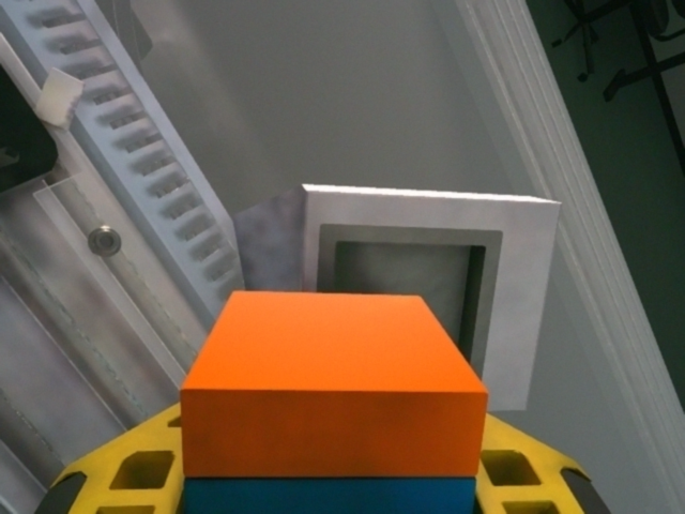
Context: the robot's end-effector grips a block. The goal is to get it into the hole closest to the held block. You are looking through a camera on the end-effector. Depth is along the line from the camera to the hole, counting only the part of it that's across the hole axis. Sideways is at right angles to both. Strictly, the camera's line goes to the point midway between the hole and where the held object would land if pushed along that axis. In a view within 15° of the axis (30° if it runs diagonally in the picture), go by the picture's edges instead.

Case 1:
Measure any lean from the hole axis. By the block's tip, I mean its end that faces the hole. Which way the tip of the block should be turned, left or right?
It should be turned to the left.
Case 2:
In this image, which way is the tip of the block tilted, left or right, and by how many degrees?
Right, 4 degrees
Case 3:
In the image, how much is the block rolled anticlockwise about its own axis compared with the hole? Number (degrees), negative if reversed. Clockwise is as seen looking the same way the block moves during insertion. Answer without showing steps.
+1
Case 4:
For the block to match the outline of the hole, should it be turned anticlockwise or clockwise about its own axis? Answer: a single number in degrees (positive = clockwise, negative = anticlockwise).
+1
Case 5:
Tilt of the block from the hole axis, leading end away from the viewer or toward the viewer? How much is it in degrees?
2 deg away
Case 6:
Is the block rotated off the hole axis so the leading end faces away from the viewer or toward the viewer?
away
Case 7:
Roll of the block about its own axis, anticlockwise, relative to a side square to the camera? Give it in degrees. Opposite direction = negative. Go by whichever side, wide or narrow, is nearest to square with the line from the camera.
-5
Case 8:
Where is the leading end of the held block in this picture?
[324, 378]
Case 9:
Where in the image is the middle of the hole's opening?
[405, 316]
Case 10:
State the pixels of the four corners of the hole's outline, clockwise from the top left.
[335, 240], [486, 245], [467, 383], [326, 386]
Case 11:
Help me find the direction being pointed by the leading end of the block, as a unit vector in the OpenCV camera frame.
[-0.06, -0.24, 0.97]
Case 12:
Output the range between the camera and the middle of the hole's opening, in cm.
17.7 cm
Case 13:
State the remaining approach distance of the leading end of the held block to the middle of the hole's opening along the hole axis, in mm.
29.6 mm
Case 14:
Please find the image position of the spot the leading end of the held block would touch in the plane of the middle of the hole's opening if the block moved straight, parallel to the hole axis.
[315, 339]
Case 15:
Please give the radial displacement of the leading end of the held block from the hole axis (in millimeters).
35.0
